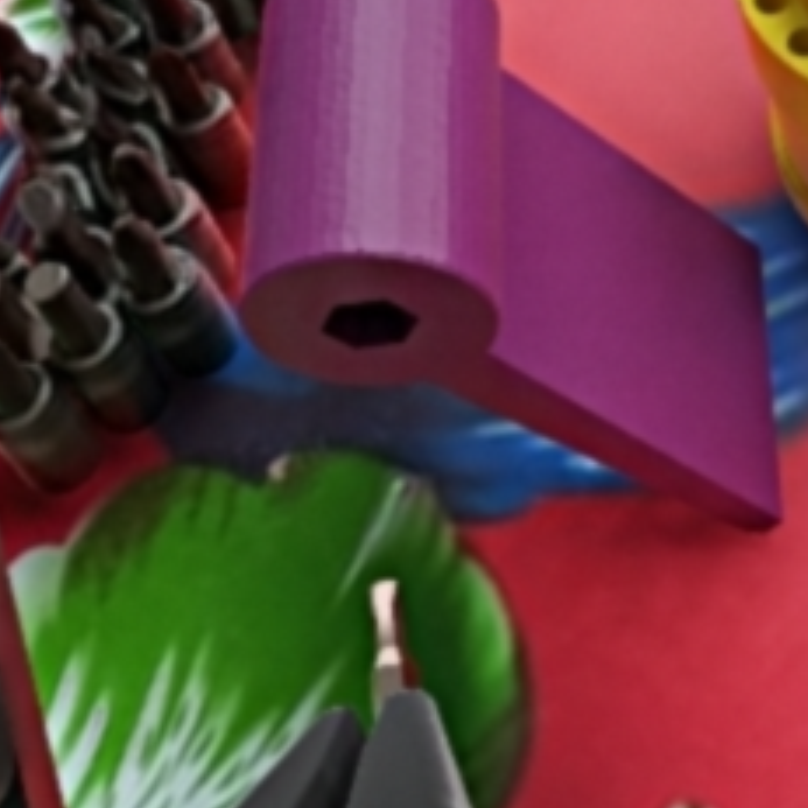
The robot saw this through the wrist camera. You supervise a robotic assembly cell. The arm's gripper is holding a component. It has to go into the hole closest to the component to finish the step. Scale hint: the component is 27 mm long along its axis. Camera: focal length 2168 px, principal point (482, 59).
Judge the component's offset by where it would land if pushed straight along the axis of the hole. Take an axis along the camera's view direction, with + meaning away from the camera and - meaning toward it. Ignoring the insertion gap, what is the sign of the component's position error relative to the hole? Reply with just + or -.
-

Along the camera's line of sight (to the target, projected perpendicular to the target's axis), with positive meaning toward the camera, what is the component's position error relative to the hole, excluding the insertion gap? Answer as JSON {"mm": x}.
{"mm": 3}

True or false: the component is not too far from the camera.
True

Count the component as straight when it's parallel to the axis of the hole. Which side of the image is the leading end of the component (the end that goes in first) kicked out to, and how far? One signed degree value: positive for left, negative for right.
8°

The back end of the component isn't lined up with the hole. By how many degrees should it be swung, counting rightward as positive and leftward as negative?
-8°

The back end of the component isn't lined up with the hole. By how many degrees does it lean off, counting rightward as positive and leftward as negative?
+8°

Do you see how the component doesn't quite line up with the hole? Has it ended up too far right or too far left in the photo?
It's ended up too far right.

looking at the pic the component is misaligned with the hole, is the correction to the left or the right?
to the left
